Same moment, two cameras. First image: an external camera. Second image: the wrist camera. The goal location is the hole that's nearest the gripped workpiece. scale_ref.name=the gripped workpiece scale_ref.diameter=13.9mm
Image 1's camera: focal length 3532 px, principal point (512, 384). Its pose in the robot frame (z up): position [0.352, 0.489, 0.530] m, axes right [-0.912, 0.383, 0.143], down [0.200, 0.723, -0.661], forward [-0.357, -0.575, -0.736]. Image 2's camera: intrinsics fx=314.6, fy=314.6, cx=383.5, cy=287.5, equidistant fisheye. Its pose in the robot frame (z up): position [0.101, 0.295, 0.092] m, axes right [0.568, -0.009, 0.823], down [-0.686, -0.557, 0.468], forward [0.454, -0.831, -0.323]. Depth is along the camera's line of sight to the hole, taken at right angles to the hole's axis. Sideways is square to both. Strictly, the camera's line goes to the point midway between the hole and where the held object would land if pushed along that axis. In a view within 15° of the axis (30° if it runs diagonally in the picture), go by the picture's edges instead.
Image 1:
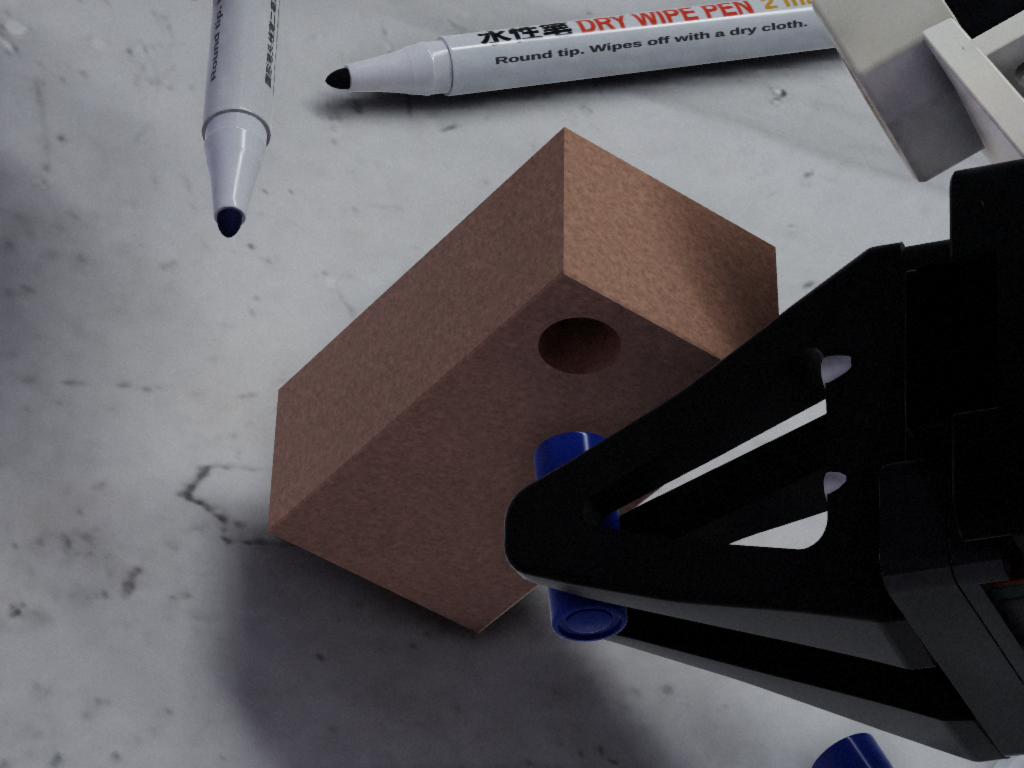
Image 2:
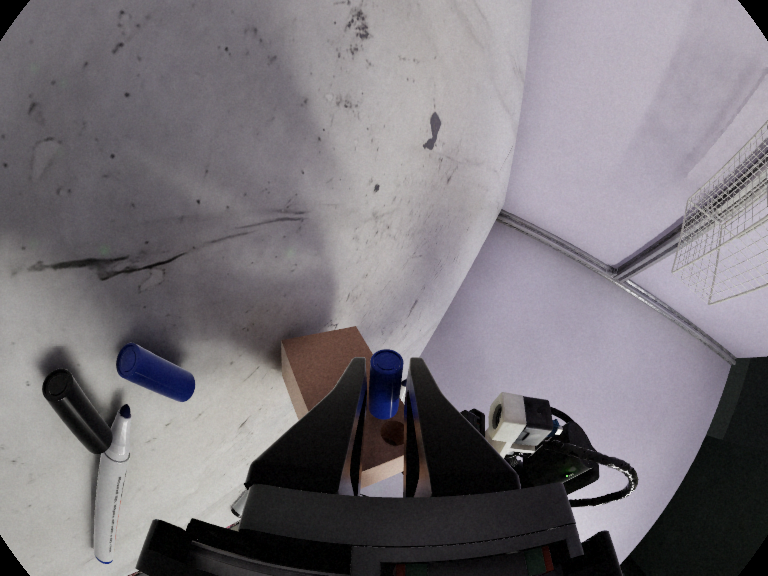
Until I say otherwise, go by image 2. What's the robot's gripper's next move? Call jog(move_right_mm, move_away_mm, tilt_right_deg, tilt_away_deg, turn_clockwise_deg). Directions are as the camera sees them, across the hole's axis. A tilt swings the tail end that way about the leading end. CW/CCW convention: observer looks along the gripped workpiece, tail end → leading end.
jog(10.5, -1.2, 9, 5, 0)
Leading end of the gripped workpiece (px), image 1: (573, 452)
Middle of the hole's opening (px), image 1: (579, 346)
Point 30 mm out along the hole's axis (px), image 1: (579, 477)
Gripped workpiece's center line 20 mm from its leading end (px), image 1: (582, 552)
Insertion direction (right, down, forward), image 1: [0.01, -0.74, 0.67]
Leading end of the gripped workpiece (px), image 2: (383, 406)
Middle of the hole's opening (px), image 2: (394, 432)
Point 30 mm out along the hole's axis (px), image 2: (412, 401)
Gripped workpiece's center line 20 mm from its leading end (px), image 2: (385, 382)
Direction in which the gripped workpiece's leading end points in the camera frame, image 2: [-0.04, 0.80, 0.60]
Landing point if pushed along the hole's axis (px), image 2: (376, 422)
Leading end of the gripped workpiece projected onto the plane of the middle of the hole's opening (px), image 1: (573, 386)
